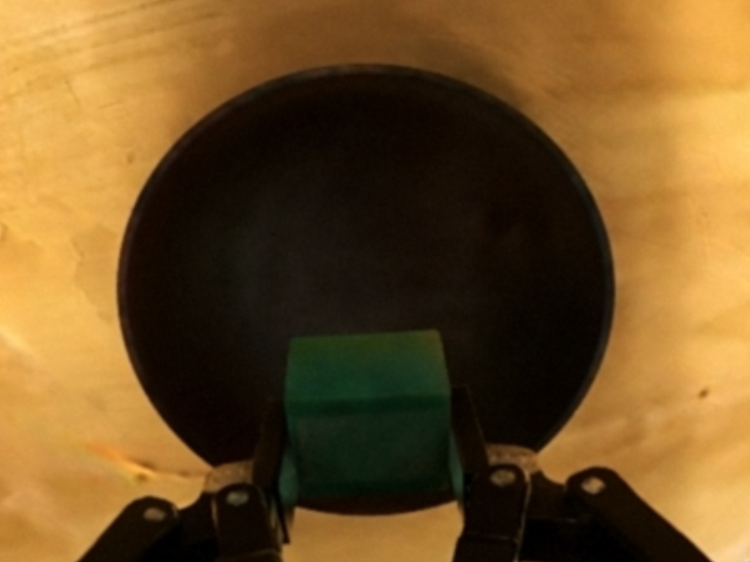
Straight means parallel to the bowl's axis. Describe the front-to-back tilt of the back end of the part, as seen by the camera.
Leaning away from the camera

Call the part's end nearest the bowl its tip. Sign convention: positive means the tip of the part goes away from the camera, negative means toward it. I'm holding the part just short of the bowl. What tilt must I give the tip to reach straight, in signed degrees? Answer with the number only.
8.7

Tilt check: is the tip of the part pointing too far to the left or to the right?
left

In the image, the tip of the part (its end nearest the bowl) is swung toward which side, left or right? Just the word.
left

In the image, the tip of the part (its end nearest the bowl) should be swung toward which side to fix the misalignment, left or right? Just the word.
right

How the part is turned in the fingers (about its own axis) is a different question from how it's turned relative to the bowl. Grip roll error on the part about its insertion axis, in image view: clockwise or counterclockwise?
clockwise

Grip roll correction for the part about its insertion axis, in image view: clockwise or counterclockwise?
counterclockwise

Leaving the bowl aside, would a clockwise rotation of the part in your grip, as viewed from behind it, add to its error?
Yes
